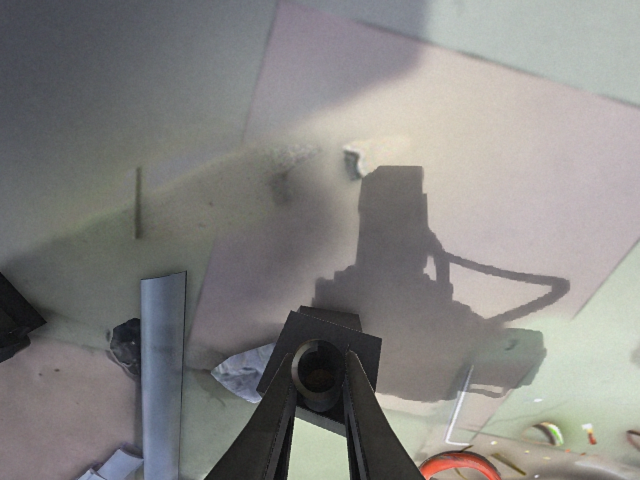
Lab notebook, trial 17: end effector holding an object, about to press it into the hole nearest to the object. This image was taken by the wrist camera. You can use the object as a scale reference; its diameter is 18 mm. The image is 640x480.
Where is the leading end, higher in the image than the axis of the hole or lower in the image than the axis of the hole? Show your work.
Leading end at [320, 386], hole at [314, 361]
Gap along the axis ≈ 1.7 mm
Pushed straight in, it lands at [320, 387]
Its miss has a component of 26.2 px down in the image
Scale that way ≈ 2.39 px/mm
Offset = 26.2 / 2.39 = 11.0 mm
Final answer: Lower
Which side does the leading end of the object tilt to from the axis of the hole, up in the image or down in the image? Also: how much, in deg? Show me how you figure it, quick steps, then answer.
Leading end at [320, 386]
30 mm back along its center line: [318, 371]
If it were straight, that would be at [321, 366]
The difference has a component of 5.2 px down in the image
At about 3.13 px/mm, that's 5.2 / 3.13 = 1.7 mm
Its rear end leans asin(1.7 / 30) = 3° that way, so its leading end points up in the image
Final answer: Up, 3 degrees
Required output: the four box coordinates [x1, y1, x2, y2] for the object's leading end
[300, 364, 340, 411]
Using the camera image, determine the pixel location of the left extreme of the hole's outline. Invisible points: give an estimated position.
[294, 361]
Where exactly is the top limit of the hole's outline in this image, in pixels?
[314, 341]
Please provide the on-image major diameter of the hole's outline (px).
42 px
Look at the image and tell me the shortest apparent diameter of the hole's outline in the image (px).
39 px
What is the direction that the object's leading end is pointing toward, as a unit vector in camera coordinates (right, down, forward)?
[0.02, 0.65, 0.76]
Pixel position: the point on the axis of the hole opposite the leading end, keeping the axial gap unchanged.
[314, 360]
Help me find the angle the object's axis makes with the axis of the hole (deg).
4 degrees
